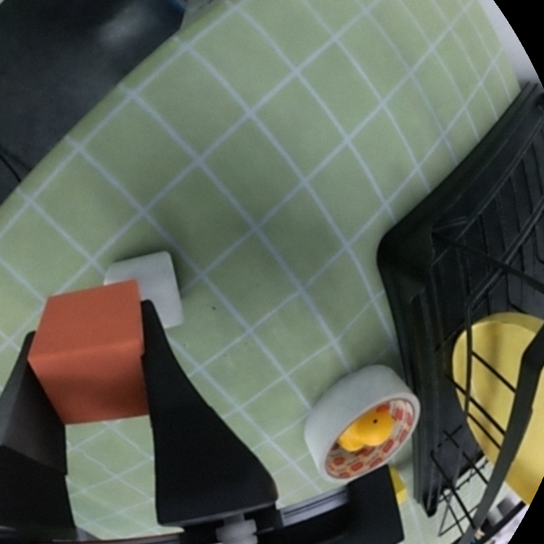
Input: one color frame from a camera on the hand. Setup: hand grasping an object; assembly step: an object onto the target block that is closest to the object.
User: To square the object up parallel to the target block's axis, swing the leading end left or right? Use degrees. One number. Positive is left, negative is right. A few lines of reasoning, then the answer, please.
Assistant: Leading end at (102, 323)
30 mm back along its center line: (98, 377)
If it were straight, that would be at (90, 365)
The difference has a component of 9.0 px right
At about 3.06 px/mm, that's 9.0 / 3.06 = 2.9 mm
Its rear end leans asin(2.9 / 30) = 6° that way, so its leading end points left
=> -6

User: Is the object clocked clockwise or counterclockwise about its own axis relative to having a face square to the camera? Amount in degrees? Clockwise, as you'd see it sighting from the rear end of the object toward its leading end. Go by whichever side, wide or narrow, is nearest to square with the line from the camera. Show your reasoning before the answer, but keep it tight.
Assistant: Across its leading end, its midline runs from (61, 330) to (146, 315)
Square to the camera, that would run from (59, 319) to (146, 326)
So it's rolled about 18° counterclockwise
=> Counterclockwise, 18°

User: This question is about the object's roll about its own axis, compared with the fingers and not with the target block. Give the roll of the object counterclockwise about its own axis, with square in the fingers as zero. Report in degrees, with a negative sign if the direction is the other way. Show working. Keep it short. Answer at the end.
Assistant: Across its leading end, its midline runs from (61, 330) to (146, 315)
Square in the fingers, that would run from (63, 334) to (144, 311)
So it's rolled about 6° clockwise
=> -6

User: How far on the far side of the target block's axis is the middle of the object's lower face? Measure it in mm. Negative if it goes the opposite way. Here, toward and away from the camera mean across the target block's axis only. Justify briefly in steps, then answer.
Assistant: Leading end at (102, 323), target block at (144, 303)
Gap along the axis ≈ 28.4 mm
Pushed straight on, it lands at (110, 296)
Its miss has a component of 2.4 px towards the camera
Scale that way ≈ 1.92 px/mm
Offset = 2.4 / 1.92 = 1.2 mm
=> -1.2

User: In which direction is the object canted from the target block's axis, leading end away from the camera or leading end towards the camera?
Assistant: Towards

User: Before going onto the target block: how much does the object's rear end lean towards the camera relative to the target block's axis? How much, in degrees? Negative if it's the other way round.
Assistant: -9
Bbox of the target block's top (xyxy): [103, 265, 183, 337]
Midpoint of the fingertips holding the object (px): (98, 335)
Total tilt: 11°
